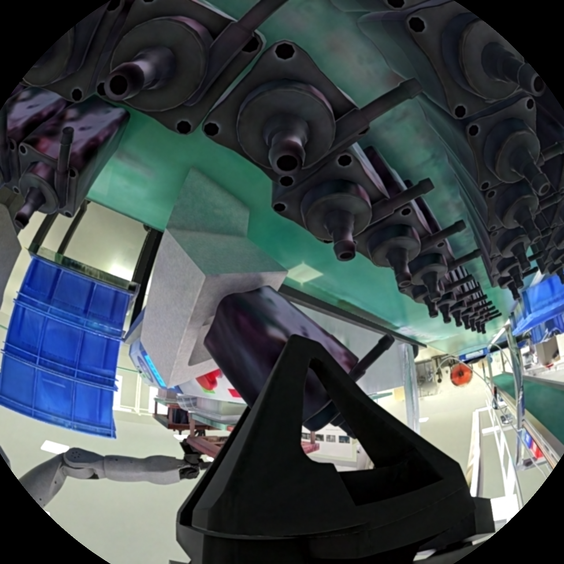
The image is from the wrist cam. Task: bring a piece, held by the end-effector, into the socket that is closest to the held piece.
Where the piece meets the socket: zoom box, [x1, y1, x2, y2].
[140, 200, 430, 490]
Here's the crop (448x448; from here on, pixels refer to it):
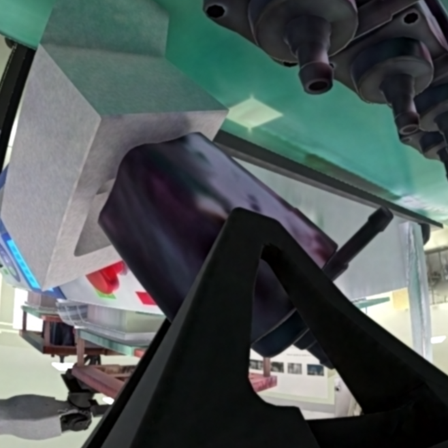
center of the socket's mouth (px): [128, 211]
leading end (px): [148, 177]
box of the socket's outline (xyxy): [71, 162, 185, 259]
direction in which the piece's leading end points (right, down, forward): [-0.69, -0.62, 0.38]
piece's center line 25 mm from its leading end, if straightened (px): [196, 227]
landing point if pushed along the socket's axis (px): [142, 169]

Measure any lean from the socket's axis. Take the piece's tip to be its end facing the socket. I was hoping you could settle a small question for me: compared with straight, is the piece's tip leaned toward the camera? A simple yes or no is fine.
Yes

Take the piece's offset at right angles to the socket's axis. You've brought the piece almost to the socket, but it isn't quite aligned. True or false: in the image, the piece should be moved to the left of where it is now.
True

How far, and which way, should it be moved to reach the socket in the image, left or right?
14.5 mm left

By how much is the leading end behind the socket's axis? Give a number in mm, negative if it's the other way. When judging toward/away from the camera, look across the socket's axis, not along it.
-18.5

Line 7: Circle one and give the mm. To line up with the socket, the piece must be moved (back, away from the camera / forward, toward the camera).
Back, away from the camera, 18.5 mm

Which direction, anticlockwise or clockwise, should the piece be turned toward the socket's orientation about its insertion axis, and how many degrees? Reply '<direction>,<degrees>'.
clockwise,4

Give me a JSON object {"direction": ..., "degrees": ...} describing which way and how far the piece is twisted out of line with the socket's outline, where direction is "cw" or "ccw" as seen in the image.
{"direction": "ccw", "degrees": 4}
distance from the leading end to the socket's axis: 23.5 mm
